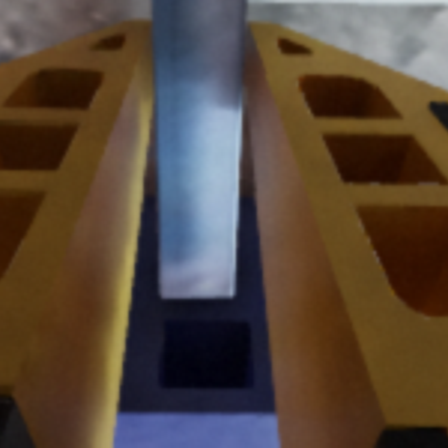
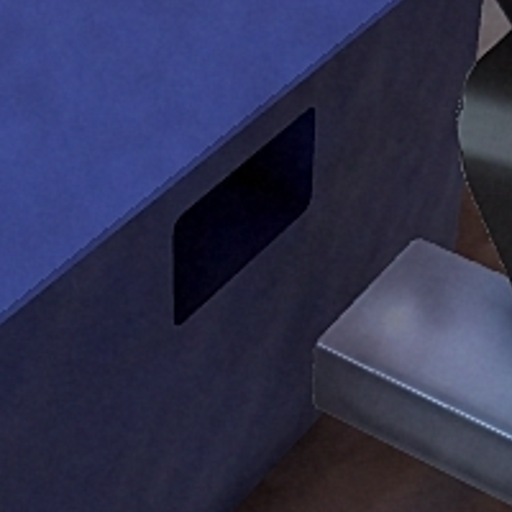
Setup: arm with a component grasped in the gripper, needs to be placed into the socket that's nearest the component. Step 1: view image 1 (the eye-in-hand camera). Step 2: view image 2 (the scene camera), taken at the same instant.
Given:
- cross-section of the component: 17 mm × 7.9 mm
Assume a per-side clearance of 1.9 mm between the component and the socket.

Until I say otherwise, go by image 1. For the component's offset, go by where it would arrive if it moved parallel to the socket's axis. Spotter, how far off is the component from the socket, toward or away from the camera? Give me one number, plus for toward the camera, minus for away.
-7.9 mm
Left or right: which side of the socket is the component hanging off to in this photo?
left
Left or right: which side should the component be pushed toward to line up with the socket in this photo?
right
